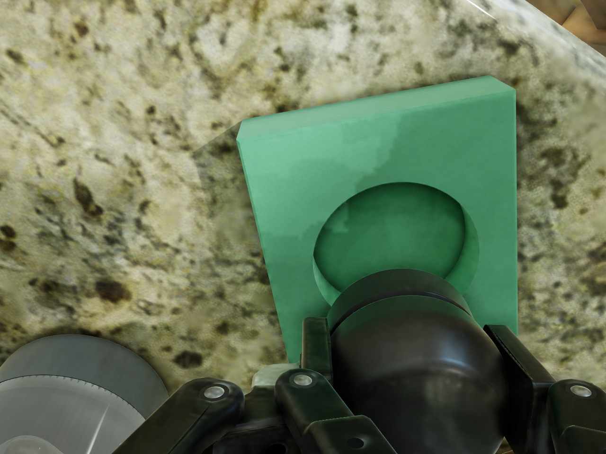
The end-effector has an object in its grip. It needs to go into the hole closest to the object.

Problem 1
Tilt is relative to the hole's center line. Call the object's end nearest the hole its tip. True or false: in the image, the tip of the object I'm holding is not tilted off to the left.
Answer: True

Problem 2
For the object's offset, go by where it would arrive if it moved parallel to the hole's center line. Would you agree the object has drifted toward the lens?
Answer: No

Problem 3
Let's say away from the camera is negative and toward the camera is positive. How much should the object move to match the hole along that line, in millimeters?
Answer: +20 mm

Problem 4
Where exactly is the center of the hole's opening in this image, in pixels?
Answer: x=396, y=260

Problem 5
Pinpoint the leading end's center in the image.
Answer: x=397, y=331

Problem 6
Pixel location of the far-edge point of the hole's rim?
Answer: x=416, y=326

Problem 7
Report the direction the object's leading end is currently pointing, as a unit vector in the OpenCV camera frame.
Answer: [0.01, -0.43, 0.90]

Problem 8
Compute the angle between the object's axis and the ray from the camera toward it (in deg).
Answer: 37

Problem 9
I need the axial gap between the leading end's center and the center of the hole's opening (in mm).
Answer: 9

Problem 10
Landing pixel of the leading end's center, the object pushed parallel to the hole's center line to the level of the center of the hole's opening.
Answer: x=392, y=315
